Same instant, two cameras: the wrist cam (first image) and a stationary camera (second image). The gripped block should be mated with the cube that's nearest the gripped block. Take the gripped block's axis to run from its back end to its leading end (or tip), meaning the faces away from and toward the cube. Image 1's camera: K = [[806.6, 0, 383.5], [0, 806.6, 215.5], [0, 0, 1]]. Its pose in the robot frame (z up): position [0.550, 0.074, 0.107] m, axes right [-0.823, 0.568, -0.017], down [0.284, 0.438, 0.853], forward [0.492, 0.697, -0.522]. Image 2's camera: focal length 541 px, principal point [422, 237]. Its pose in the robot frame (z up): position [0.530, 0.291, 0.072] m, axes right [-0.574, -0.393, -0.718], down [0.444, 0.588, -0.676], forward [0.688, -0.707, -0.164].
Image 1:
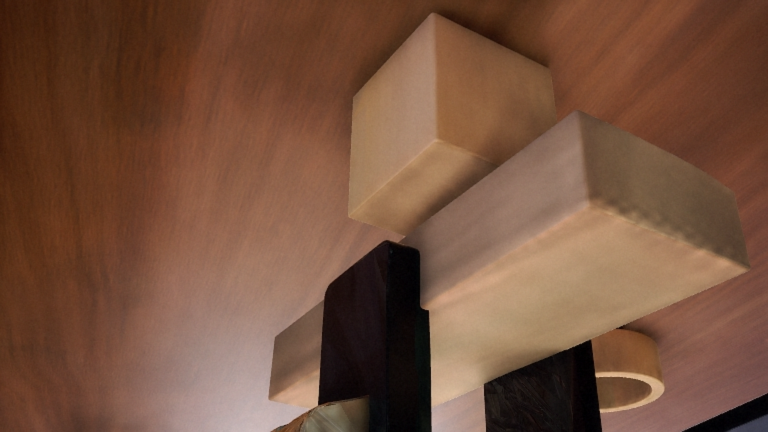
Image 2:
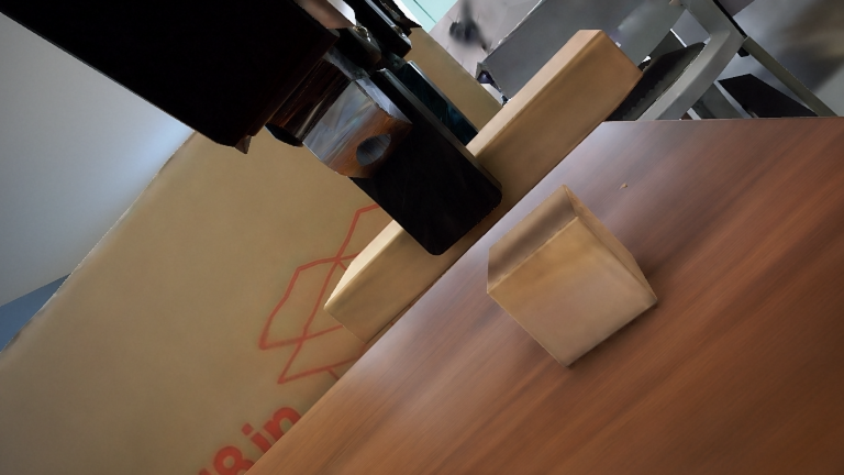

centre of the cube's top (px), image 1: [454, 206]
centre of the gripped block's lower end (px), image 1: [459, 269]
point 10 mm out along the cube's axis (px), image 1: [455, 255]
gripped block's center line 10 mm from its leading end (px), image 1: [461, 322]
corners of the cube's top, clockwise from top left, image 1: [343, 218], [436, 138], [570, 193], [468, 260]
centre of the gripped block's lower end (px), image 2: [491, 210]
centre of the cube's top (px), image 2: [526, 234]
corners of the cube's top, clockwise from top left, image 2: [487, 248], [564, 180], [578, 215], [484, 294]
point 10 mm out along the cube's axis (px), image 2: [499, 207]
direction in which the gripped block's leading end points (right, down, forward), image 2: [0.73, 0.67, 0.16]
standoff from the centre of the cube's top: 11.4 mm
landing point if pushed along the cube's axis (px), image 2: [522, 241]
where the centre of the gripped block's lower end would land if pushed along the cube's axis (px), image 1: [457, 213]

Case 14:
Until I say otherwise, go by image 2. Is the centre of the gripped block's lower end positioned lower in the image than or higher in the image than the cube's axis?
lower

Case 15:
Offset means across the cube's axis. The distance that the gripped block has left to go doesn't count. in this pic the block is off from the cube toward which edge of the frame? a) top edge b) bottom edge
b

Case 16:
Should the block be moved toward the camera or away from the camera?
away from the camera

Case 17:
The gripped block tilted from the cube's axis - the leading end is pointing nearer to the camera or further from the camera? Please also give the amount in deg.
0°

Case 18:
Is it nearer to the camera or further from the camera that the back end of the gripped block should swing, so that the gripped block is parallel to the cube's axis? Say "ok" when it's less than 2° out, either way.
ok

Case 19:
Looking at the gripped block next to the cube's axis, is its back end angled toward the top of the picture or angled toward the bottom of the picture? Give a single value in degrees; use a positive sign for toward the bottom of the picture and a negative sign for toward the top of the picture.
1
